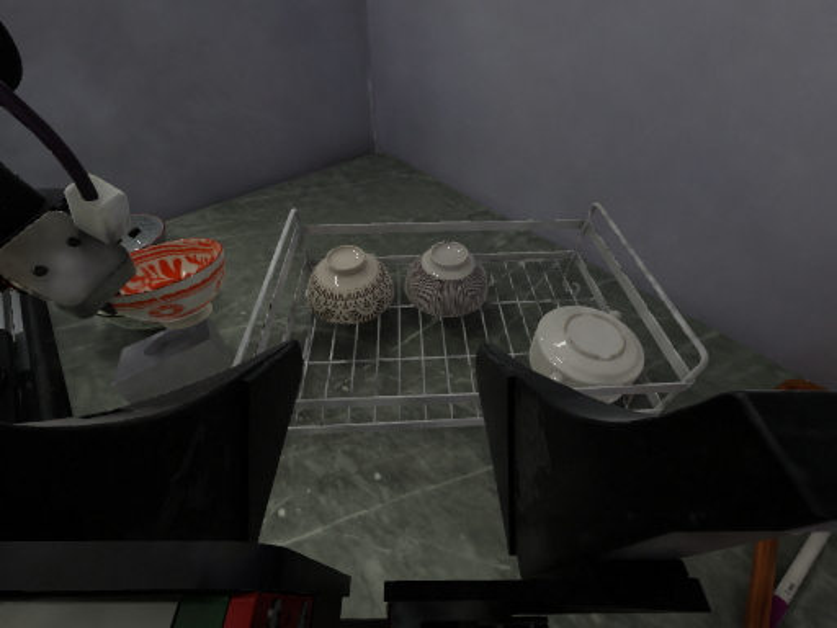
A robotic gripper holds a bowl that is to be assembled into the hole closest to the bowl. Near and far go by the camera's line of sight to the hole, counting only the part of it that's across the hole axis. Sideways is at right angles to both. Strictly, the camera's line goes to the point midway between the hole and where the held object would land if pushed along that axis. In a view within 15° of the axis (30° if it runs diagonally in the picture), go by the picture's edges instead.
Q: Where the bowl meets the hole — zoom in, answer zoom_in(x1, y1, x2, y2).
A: zoom_in(100, 200, 280, 380)
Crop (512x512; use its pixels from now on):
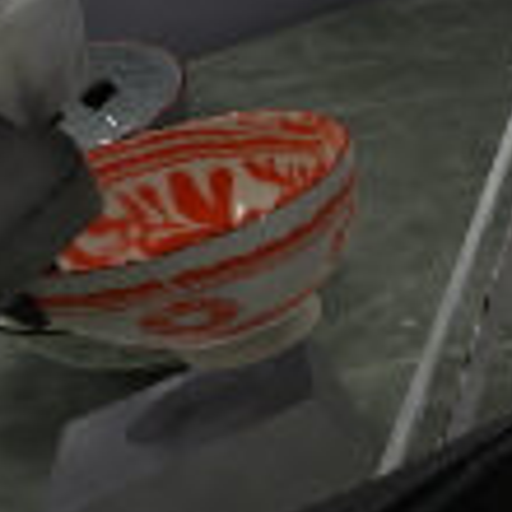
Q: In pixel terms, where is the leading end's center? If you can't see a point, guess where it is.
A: x=254, y=331
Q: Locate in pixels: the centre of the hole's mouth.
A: x=201, y=399
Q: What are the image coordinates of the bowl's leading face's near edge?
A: x=274, y=357
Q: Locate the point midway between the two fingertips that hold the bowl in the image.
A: x=62, y=313
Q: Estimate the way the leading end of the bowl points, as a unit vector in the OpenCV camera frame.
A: [0.08, 0.80, 0.59]
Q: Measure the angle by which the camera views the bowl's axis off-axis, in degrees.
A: 63
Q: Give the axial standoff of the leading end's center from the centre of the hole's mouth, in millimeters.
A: 20
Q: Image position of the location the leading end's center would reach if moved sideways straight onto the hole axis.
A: x=169, y=357
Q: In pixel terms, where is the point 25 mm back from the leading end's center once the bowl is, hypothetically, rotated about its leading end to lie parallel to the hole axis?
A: x=215, y=275
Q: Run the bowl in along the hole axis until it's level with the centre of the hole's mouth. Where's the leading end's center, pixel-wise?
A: x=284, y=374
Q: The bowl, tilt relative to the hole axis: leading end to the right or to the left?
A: Left
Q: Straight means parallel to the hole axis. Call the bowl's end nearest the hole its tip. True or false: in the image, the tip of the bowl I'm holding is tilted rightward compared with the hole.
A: False
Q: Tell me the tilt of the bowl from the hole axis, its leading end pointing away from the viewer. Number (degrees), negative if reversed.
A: 10
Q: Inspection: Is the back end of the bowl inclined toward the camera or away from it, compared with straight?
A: The back end is inclined 10° toward the camera.
